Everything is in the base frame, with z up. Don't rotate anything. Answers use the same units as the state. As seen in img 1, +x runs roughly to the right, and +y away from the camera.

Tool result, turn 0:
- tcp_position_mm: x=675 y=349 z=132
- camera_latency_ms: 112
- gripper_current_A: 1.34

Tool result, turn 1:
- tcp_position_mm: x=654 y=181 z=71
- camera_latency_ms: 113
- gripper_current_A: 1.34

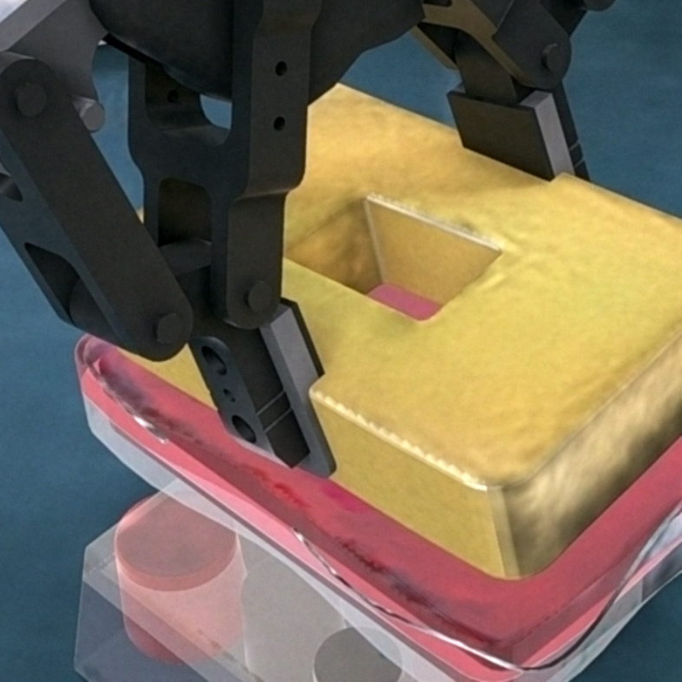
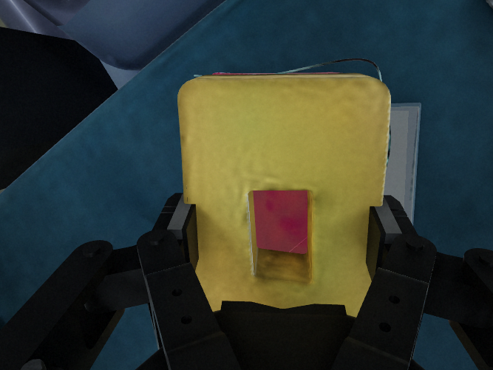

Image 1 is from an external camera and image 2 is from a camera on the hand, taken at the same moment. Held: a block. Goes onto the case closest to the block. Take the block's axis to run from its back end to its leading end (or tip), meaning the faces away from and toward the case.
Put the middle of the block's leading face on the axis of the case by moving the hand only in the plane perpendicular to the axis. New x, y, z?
x=650 y=185 z=71
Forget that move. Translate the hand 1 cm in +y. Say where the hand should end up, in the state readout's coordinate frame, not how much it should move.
x=654 y=191 z=71
